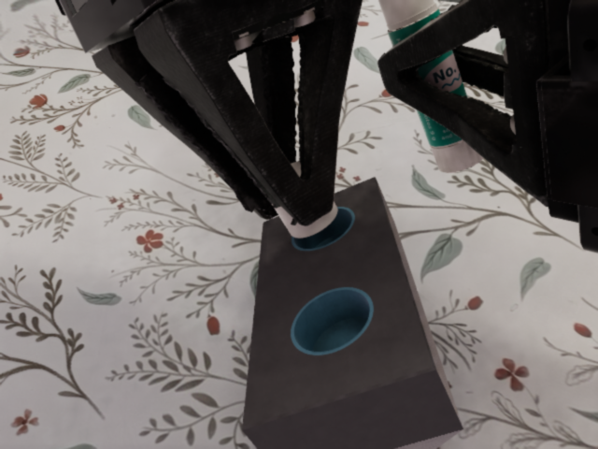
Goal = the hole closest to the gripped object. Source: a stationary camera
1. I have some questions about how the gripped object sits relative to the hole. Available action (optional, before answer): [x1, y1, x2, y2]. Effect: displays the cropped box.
[280, 170, 390, 280]
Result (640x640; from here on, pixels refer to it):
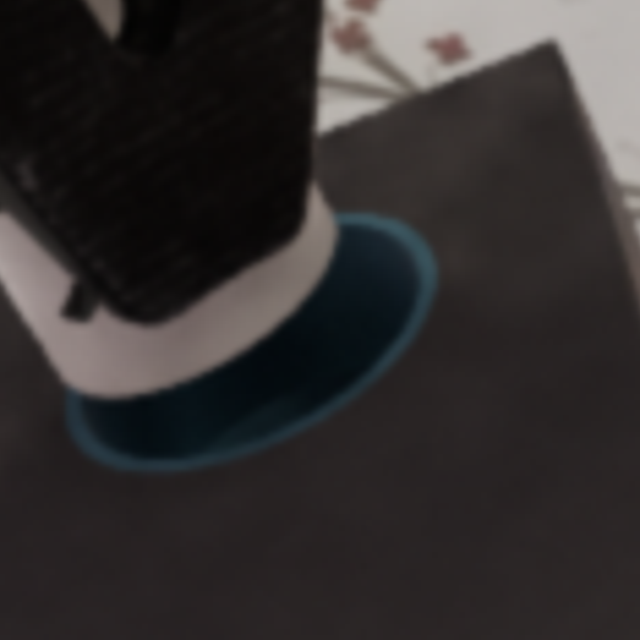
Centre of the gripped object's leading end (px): [195, 295]
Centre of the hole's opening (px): [247, 337]
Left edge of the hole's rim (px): [84, 422]
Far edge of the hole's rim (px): [206, 259]
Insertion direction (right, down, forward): [0.42, 0.77, 0.48]
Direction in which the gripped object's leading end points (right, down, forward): [0.47, 0.77, 0.44]
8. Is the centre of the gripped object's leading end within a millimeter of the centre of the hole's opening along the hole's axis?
No
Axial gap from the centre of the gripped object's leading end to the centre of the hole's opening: 5 mm
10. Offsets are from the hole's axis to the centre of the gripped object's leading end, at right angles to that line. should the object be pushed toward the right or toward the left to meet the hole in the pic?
toward the right
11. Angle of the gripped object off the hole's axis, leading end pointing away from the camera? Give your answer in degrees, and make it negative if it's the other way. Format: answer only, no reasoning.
-2.4
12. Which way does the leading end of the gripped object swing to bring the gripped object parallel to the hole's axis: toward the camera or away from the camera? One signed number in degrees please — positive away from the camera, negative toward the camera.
+2.4
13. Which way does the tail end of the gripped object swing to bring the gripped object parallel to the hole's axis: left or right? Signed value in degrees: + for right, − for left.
+2.9
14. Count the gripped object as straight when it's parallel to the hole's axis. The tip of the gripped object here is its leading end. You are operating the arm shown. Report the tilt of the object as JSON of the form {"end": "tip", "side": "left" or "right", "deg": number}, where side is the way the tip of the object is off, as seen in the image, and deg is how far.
{"end": "tip", "side": "right", "deg": 2.9}
